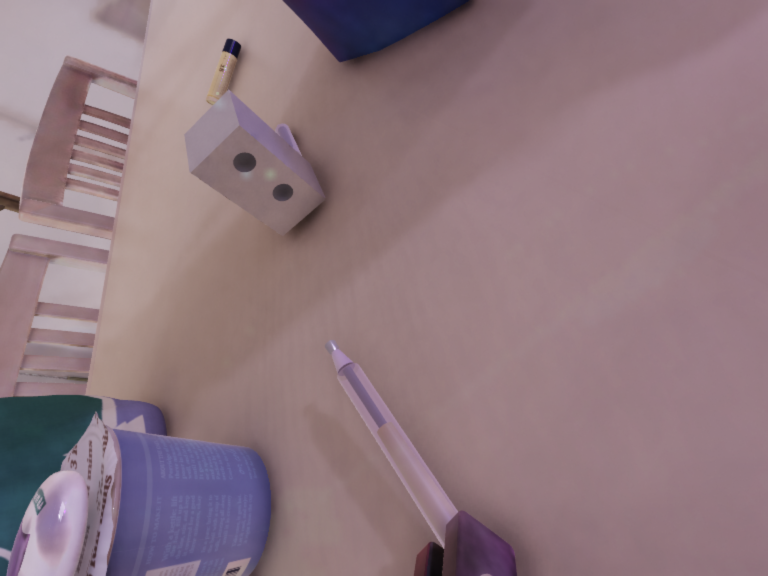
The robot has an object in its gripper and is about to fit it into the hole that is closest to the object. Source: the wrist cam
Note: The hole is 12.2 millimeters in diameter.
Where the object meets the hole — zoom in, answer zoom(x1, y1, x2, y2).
zoom(140, 100, 480, 440)
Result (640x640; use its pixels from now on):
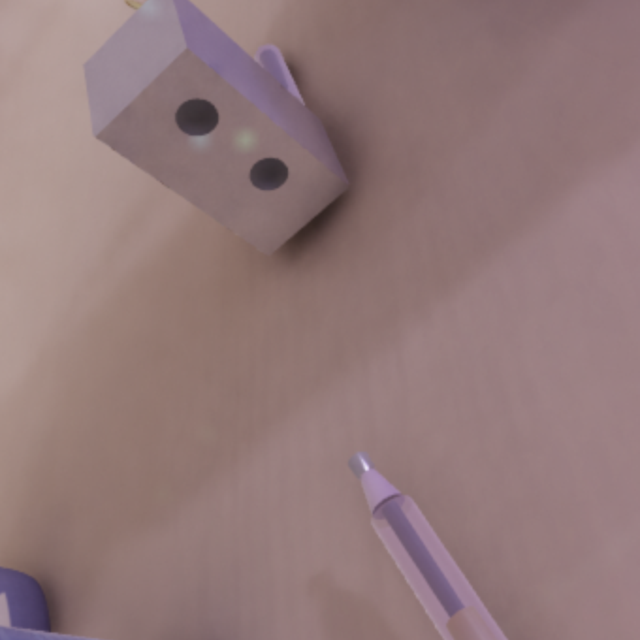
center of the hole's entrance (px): (269,174)
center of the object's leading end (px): (357,459)
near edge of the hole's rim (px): (263,158)
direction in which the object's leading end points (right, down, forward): [-0.53, -0.64, 0.56]
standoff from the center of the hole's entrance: 117.6 mm
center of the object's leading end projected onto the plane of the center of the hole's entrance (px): (256,166)
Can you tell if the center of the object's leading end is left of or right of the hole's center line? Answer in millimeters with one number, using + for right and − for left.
-2.7
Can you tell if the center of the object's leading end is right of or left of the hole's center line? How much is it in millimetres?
left, 2.7 mm
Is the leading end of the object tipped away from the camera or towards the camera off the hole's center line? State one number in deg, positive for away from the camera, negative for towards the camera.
-2
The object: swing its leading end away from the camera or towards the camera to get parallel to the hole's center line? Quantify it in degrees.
away, 2 deg
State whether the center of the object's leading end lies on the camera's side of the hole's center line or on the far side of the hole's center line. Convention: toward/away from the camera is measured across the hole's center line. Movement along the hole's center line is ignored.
camera's side
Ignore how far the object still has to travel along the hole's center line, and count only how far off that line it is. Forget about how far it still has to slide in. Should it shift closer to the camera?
No
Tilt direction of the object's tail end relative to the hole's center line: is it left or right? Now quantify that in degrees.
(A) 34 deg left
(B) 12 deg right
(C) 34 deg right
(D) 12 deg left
B
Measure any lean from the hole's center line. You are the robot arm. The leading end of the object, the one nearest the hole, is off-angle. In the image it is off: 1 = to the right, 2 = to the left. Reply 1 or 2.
2
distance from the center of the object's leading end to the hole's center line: 5.0 mm
